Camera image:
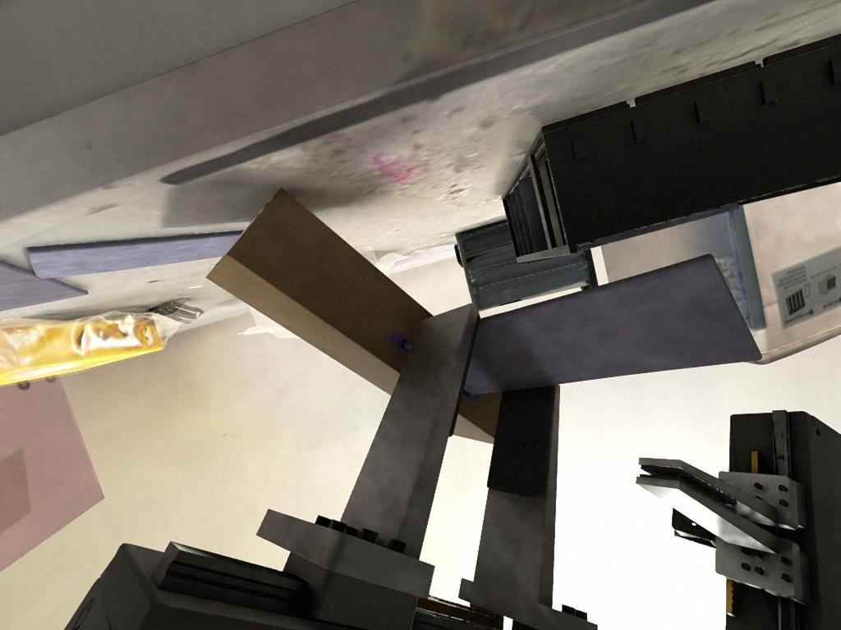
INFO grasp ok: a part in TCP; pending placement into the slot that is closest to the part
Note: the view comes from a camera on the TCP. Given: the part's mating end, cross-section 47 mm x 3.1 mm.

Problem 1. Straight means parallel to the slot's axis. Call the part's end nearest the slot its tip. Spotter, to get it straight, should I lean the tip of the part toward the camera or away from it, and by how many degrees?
Away from the camera, 4°
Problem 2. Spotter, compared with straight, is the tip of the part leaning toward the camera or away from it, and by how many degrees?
Toward the camera, 4°
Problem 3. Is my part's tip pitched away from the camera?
No.
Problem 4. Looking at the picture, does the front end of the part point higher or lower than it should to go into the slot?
lower
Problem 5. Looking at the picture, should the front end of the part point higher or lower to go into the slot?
higher
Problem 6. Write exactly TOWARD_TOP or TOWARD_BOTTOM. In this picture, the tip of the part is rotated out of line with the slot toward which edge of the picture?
TOWARD_BOTTOM
